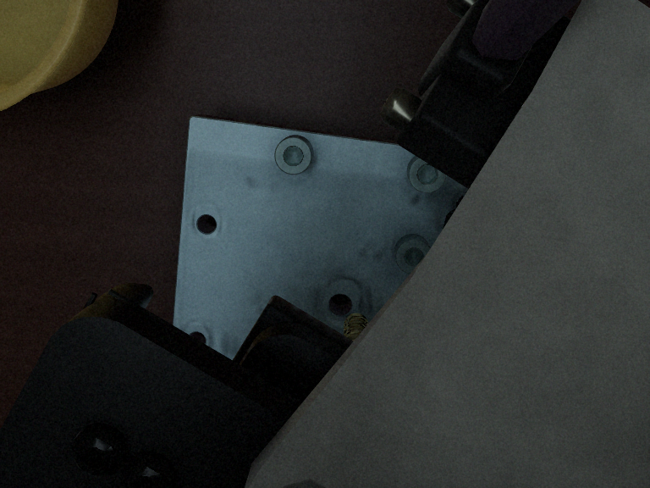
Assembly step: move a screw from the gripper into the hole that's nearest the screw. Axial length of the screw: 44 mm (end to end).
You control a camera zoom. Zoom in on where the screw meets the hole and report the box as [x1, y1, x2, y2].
[300, 240, 410, 350]
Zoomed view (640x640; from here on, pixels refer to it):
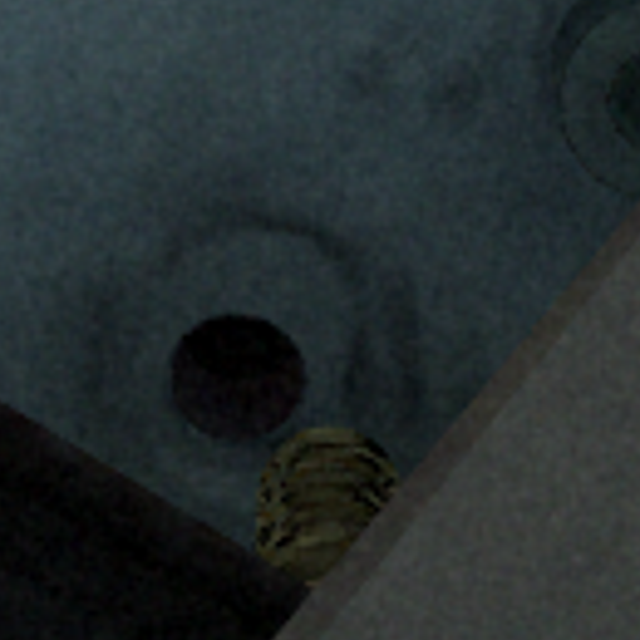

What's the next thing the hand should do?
Shift the screw 6 mm left and 4 mm to the far side. Then push it straight in.

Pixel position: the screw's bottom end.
(335, 483)

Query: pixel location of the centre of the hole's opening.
(236, 381)

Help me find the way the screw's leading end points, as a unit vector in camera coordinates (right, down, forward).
[0.06, -0.23, 0.97]

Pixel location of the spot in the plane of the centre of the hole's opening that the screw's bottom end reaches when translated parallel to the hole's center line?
(337, 317)
